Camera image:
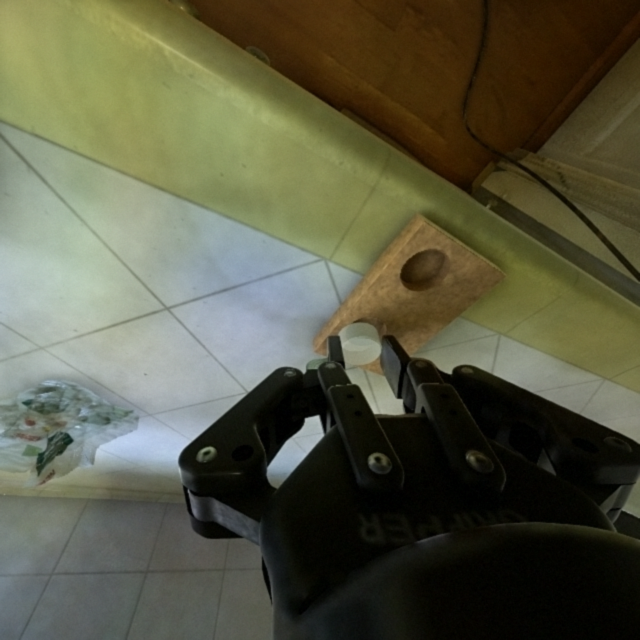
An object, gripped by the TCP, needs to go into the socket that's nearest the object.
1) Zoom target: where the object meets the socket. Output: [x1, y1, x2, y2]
[300, 260, 420, 380]
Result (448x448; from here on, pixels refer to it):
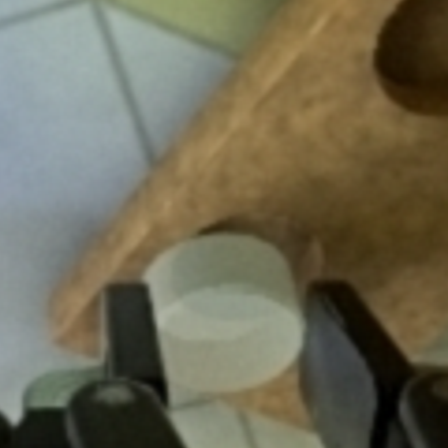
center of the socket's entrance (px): (246, 270)
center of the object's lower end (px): (215, 289)
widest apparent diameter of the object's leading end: 155 px
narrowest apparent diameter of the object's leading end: 106 px
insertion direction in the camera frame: [-0.04, -0.68, 0.73]
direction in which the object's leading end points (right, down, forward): [-0.03, -0.66, 0.75]
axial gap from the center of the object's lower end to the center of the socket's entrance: 6 mm
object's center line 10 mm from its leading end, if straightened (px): (224, 333)
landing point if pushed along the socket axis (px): (210, 266)

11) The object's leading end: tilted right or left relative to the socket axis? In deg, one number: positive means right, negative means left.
0.4

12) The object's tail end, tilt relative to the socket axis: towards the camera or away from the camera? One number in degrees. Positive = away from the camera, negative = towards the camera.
-1.4

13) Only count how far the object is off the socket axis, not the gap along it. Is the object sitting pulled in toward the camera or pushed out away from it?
Pulled in toward the camera, 3 mm.
